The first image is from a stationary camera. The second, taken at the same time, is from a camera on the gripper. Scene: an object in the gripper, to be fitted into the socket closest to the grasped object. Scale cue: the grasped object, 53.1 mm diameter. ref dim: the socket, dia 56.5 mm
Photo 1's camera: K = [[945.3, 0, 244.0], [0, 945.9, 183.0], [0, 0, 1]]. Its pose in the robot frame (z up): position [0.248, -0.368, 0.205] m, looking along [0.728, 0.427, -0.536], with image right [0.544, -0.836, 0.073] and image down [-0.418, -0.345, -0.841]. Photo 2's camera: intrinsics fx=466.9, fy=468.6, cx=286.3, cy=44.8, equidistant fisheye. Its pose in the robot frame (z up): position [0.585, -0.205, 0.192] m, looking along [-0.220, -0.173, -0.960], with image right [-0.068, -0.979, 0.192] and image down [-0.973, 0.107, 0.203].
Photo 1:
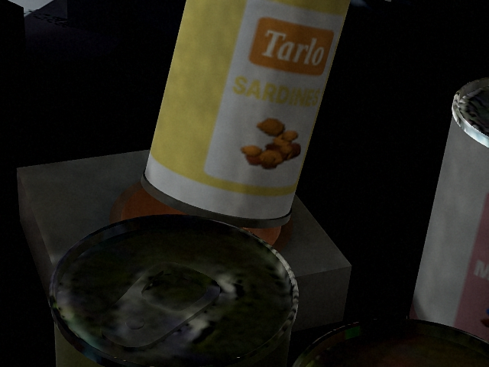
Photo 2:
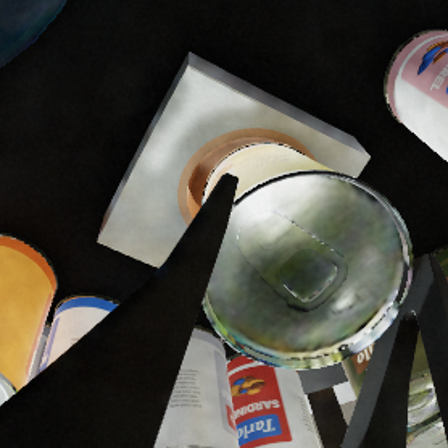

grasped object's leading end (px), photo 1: (215, 197)
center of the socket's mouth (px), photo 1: (201, 218)
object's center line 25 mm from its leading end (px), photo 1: (233, 129)
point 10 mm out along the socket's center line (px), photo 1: (203, 194)
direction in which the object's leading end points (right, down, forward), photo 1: [-0.25, 0.93, 0.27]
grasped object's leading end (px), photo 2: (265, 204)
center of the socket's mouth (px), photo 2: (251, 196)
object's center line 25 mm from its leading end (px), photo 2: (273, 218)
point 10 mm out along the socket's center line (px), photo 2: (254, 207)
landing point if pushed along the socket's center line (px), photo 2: (262, 192)
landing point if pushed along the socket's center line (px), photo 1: (214, 221)

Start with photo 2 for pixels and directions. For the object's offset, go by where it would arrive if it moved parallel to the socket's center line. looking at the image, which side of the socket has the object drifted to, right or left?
right

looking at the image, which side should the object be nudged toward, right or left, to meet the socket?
left

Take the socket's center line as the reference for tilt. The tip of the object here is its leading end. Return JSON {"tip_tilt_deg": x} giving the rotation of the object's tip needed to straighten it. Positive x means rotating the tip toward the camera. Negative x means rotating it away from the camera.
{"tip_tilt_deg": 19}

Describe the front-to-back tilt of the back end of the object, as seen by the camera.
Leaning toward the camera

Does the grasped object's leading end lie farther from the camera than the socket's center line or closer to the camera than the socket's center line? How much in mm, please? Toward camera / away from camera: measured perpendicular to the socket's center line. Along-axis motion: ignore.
0.4 mm closer
